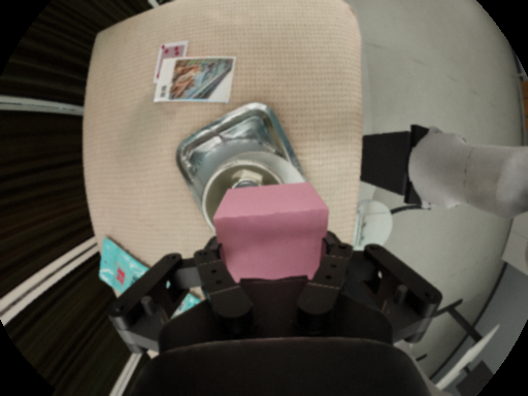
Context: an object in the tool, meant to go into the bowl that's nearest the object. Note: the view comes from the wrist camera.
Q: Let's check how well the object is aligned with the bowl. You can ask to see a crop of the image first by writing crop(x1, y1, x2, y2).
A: crop(130, 90, 370, 330)
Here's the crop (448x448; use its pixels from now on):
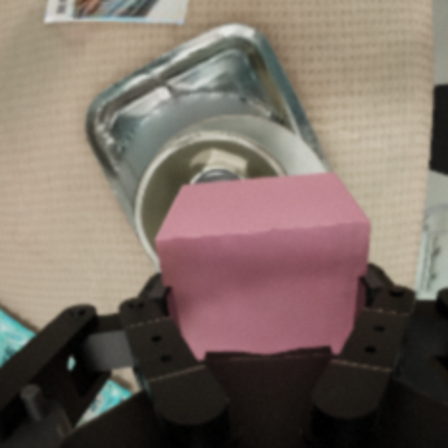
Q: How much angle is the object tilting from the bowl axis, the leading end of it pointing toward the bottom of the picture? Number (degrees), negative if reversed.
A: -8
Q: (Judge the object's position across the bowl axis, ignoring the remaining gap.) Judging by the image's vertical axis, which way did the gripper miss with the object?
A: Up
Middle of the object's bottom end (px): x=262, y=245
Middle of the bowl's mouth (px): x=213, y=215
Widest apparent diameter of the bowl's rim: 151 px
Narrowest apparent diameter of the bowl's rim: 144 px
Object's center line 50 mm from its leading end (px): x=266, y=308
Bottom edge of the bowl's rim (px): x=216, y=284
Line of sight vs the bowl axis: 16°
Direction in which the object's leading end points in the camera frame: [0.00, -0.36, 0.93]
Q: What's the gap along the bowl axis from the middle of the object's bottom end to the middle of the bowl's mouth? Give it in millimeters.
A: Hard to tell from this far: probably 108 to 139 mm. A closer look would help.
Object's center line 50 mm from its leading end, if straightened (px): x=267, y=292
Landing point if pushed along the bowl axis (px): x=256, y=195
